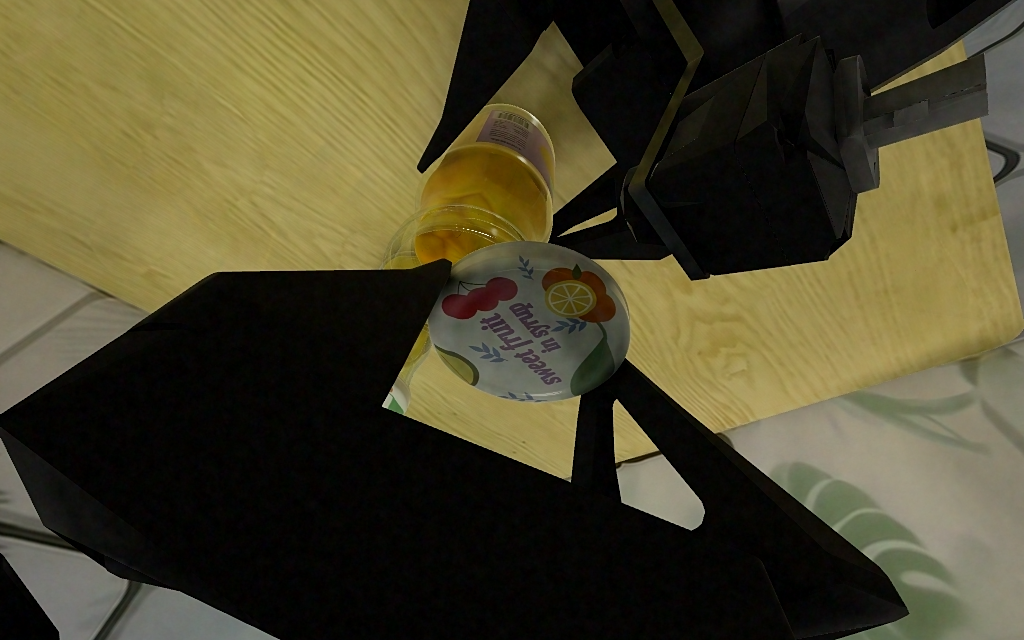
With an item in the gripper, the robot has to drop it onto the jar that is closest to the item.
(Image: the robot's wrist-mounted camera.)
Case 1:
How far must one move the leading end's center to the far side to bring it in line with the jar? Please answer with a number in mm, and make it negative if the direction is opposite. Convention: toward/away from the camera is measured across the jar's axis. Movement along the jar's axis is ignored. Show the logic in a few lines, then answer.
Leading end at [528, 325], jar at [459, 293]
Gap along the axis ≈ 15.5 mm
Pushed straight on, it lands at [531, 293]
Its miss has a component of 15.3 px to the near side
Scale that way ≈ 2.24 px/mm
Offset = 15.3 / 2.24 = 6.8 mm
Answer: +6.8

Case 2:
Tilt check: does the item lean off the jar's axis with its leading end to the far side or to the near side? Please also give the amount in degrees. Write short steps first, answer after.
If it were straight, the item would be seen about 44° from end-on
It's seen about 43° from end-on
Its back end leans 44 - 43 = 1° to the near side, so its leading end points to the far side
Answer: far side, 1 degree

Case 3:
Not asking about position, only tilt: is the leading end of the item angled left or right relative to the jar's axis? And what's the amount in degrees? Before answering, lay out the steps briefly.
Leading end at [528, 325]
10 mm back along its center line: [525, 349]
If it were straight, that would be at [525, 349]
The difference has a component of 0.5 px left
At about 3.46 px/mm, that's 0.5 / 3.46 = 0.1 mm
Its back end leans asin(0.1 / 10) = 1° that way, so its leading end points right
Answer: right, 1 degree

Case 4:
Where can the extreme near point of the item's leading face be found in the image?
[554, 242]

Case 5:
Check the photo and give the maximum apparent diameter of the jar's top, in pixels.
159 px

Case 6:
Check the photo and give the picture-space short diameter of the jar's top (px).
117 px

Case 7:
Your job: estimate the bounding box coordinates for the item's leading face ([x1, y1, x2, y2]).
[433, 239, 629, 385]

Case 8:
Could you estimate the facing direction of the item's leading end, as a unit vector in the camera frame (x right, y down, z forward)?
[0.11, -0.67, 0.73]
